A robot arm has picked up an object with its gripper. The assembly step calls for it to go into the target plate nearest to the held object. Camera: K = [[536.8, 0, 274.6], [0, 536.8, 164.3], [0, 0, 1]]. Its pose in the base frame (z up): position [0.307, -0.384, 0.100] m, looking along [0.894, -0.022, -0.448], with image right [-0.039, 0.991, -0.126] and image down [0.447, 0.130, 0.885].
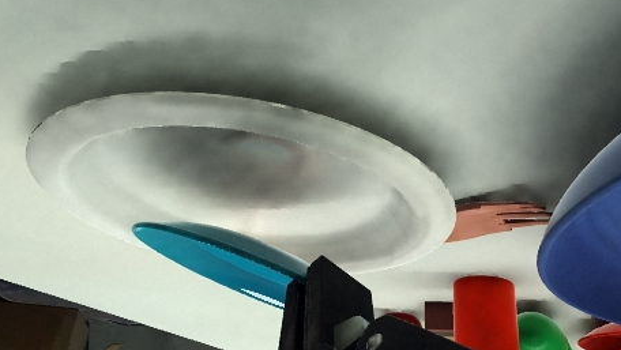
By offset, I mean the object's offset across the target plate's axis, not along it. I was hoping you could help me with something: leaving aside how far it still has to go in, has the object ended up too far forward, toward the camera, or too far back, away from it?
forward
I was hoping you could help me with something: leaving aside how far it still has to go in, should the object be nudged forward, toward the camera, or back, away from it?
back
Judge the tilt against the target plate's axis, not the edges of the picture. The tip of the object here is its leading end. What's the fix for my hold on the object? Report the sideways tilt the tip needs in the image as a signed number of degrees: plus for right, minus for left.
-13.7°
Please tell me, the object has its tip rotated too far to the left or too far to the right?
Too far to the right.
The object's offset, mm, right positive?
11.4 mm
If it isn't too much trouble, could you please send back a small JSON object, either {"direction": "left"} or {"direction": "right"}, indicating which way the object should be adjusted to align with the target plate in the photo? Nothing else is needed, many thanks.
{"direction": "left"}
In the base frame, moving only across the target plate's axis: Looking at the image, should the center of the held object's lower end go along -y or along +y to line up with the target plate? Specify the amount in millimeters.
12.3 mm -y
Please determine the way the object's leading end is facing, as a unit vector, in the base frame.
[-0.10, 0.24, -0.96]
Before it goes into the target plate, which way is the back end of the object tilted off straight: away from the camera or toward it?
The back end is tilted 6.9° away from the camera.
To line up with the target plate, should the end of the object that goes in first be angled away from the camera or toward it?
away
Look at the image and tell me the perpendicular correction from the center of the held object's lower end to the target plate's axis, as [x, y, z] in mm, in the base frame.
[16.1, -12.3, 0.0]
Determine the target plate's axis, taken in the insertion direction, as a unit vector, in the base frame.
[0.00, 0.00, -1.00]
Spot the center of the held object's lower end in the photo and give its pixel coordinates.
(260, 257)
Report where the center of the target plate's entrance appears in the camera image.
(238, 217)
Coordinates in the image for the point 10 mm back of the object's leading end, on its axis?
(250, 282)
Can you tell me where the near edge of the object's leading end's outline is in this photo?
(263, 239)
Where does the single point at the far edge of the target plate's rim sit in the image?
(234, 264)
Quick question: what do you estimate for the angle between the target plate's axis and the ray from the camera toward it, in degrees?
69.4
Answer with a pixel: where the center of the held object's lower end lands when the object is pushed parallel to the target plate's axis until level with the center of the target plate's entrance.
(267, 206)
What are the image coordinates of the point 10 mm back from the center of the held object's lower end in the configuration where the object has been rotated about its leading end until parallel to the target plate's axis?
(256, 283)
